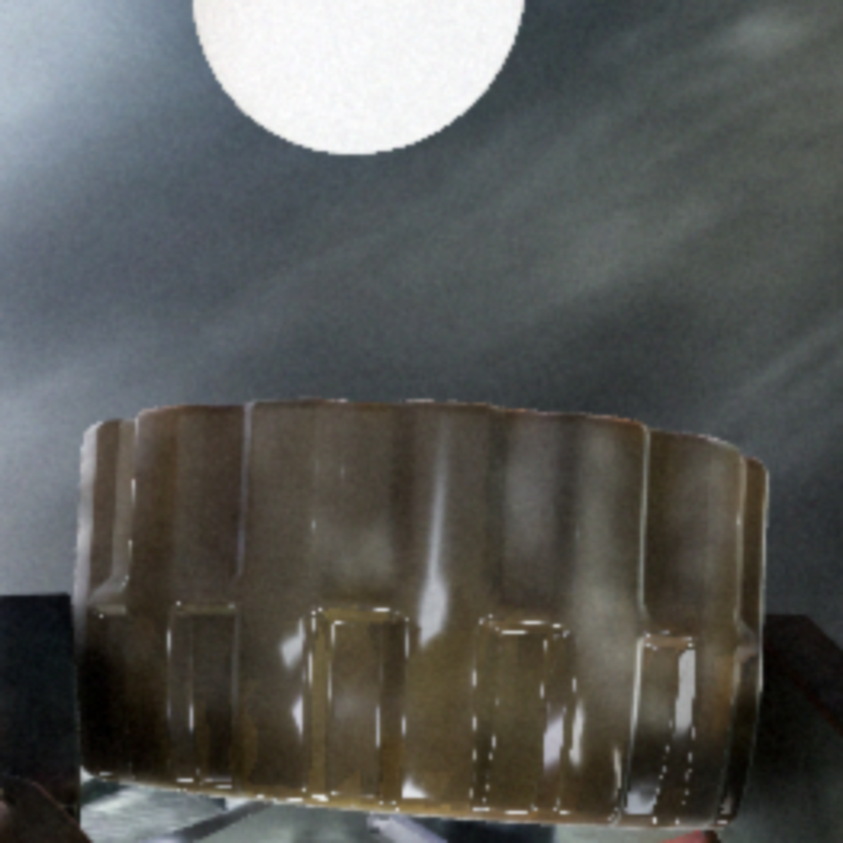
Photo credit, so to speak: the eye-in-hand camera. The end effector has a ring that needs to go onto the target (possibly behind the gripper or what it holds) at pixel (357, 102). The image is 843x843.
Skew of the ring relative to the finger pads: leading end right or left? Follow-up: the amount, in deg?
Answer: Right, 3°

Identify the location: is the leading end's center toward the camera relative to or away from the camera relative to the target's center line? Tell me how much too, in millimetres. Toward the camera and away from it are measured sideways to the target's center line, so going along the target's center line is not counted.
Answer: Toward, 0.3 mm

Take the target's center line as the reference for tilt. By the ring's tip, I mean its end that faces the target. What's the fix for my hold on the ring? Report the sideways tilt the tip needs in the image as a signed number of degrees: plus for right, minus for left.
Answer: -3°

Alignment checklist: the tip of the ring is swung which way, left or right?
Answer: right

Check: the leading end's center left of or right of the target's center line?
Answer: Right

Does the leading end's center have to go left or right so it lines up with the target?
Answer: Left

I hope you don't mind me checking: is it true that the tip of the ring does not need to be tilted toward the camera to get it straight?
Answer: Yes
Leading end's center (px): (412, 454)
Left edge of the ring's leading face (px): (85, 439)
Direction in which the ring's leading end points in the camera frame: [0.07, -0.99, 0.16]
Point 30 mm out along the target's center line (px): (357, 318)
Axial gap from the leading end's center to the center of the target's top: 46.6 mm
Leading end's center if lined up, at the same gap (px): (358, 456)
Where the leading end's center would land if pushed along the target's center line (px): (404, 98)
